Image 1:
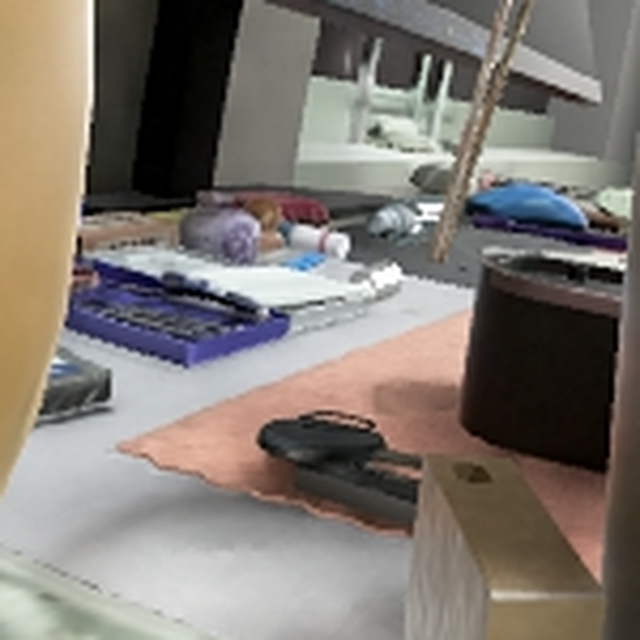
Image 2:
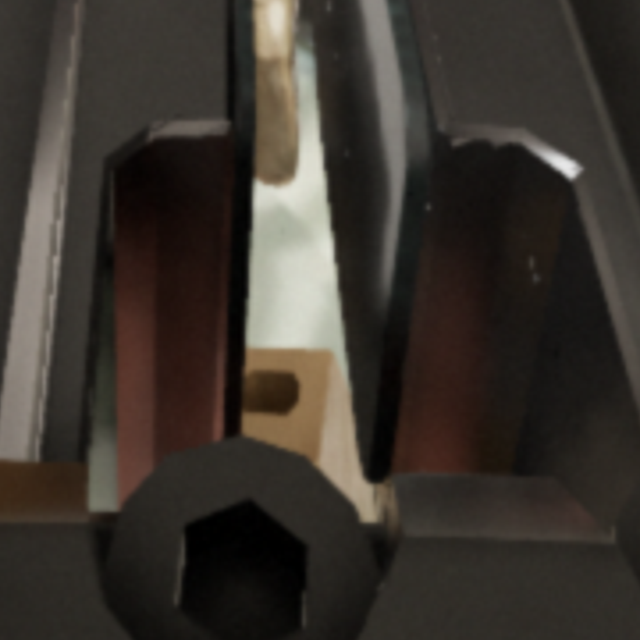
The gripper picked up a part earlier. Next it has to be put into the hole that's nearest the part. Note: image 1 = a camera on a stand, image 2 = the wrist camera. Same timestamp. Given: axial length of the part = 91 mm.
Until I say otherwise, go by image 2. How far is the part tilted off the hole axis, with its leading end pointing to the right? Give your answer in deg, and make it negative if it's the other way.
-9

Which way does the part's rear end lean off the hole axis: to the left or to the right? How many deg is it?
right, 9 deg

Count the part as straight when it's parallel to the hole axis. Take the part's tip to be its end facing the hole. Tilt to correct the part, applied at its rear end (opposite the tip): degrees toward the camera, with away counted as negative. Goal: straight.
-18°

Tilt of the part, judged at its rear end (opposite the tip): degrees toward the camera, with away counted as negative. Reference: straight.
18°

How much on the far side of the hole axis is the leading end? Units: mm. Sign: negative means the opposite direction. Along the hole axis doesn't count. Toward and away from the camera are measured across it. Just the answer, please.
3

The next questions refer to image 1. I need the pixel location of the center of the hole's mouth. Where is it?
(471, 472)

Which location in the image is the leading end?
(435, 262)

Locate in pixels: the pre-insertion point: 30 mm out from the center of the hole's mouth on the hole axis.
(502, 269)

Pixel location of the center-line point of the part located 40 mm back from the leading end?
(512, 15)

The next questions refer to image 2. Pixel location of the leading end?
(273, 178)

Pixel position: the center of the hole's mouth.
(269, 392)

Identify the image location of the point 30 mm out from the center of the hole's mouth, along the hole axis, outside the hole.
(197, 232)

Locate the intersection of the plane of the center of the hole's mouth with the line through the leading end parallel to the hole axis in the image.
(334, 331)

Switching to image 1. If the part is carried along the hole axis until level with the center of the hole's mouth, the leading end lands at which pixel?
(409, 451)
